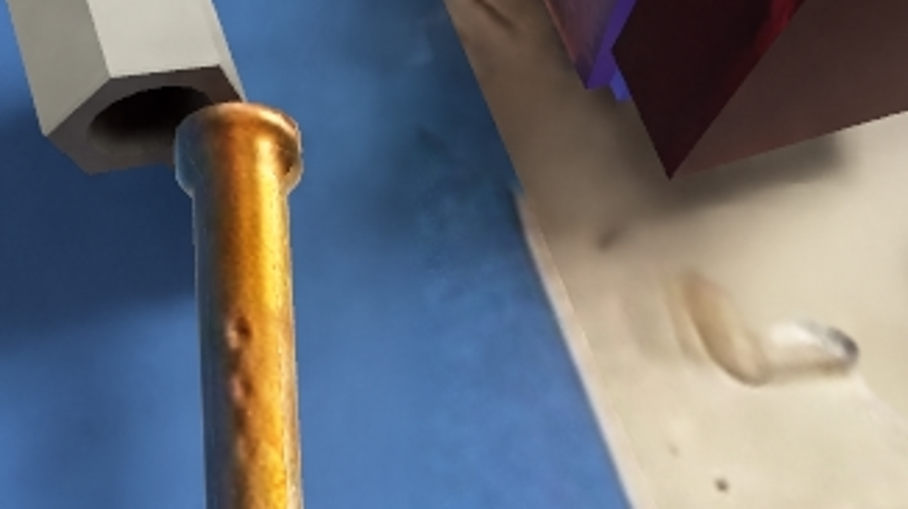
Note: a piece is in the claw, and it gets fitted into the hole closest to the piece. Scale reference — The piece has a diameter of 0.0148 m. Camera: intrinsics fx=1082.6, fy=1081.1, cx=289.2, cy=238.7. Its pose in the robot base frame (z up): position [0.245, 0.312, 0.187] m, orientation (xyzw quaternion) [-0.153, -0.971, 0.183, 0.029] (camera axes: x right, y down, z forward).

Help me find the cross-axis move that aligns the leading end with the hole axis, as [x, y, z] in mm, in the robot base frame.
[9.7, 0.0, 0.2]
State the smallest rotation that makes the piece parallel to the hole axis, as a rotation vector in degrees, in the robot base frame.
[-6, 0, 14]
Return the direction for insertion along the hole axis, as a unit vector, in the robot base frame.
[0.00, -1.00, 0.00]
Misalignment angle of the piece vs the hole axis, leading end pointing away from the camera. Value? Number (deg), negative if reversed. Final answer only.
7
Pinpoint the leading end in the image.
(237, 128)
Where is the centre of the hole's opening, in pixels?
(150, 122)
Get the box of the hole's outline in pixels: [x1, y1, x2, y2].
[86, 86, 212, 155]
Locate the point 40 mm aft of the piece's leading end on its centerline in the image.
(251, 452)
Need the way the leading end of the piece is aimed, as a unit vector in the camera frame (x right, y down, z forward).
[-0.06, -0.89, 0.46]
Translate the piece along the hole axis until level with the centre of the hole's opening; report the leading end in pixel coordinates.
(227, 101)
